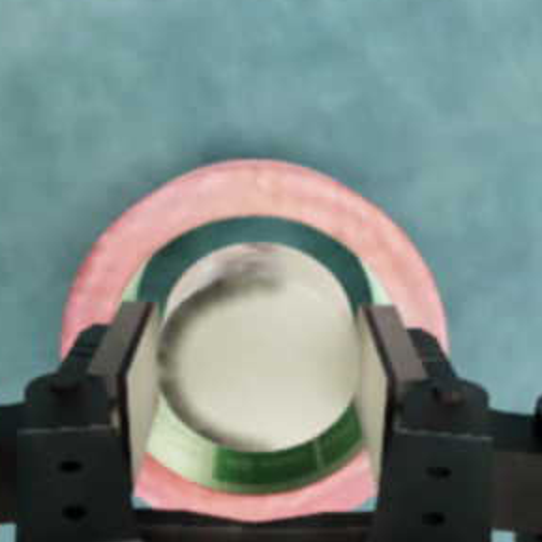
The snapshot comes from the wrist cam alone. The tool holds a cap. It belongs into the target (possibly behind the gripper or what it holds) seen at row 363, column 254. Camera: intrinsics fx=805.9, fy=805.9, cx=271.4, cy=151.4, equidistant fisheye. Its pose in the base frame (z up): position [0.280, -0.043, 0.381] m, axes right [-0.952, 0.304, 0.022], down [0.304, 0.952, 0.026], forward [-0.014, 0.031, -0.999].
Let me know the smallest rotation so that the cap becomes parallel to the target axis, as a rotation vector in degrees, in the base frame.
[12, -5, 0]
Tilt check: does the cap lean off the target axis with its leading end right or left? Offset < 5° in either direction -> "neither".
neither
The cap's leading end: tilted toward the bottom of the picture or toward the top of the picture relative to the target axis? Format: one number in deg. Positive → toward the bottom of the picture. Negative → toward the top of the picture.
-13
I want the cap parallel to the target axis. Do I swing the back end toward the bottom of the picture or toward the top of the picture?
up
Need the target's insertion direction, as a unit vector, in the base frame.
[0.00, 0.00, -1.00]
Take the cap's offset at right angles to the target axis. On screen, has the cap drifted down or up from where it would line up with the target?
Up
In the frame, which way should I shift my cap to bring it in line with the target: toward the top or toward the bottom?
bottom
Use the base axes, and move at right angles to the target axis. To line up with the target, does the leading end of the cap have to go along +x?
yes
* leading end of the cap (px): [258, 328]
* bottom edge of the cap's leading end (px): [258, 407]
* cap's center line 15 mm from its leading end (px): [257, 362]
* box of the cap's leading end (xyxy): [164, 240, 352, 407]
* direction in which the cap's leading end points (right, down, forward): [-0.01, -0.25, 0.97]
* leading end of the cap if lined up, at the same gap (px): [254, 398]
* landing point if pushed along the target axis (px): [257, 301]
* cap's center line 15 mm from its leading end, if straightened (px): [258, 346]
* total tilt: 13°
